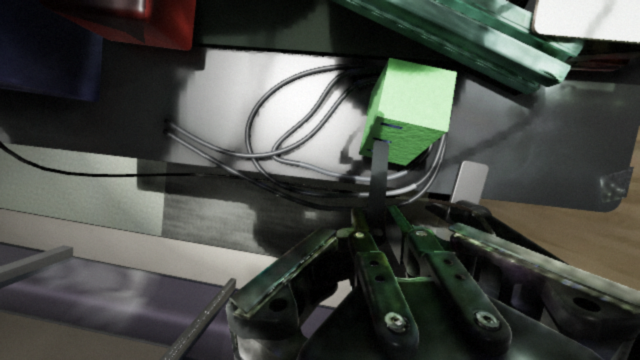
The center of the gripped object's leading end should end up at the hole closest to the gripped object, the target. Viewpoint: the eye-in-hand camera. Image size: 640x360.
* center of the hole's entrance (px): (381, 140)
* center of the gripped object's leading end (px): (381, 141)
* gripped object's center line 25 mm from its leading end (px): (379, 169)
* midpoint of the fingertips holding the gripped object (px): (372, 218)
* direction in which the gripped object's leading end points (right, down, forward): [0.17, -0.92, 0.36]

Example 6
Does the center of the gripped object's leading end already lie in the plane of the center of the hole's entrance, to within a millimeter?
yes
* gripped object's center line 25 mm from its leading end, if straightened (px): (375, 171)
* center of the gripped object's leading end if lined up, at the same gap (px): (381, 141)
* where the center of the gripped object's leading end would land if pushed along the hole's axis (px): (381, 140)

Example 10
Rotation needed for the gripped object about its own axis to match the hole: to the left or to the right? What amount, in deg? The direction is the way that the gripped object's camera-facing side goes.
Can't tell exactly from this view: somewhere between 24° left and 5° right. I'd look again from closer, or from another side.

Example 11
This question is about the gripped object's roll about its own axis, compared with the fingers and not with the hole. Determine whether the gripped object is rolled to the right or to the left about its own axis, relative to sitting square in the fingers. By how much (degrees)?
Can't tell exactly from this view: somewhere between 11° left and 18° right. I'd look again from closer, or from another side.

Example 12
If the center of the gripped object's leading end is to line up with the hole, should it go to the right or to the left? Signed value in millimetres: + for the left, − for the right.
0.1

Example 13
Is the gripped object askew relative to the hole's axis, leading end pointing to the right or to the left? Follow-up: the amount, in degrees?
5° left

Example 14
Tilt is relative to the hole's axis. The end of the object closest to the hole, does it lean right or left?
It leans left.

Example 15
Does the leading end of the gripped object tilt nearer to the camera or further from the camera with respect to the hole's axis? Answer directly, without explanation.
further

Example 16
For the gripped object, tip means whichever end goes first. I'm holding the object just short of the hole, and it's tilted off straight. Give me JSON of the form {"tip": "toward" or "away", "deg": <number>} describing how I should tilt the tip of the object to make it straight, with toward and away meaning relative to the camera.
{"tip": "toward", "deg": 8}
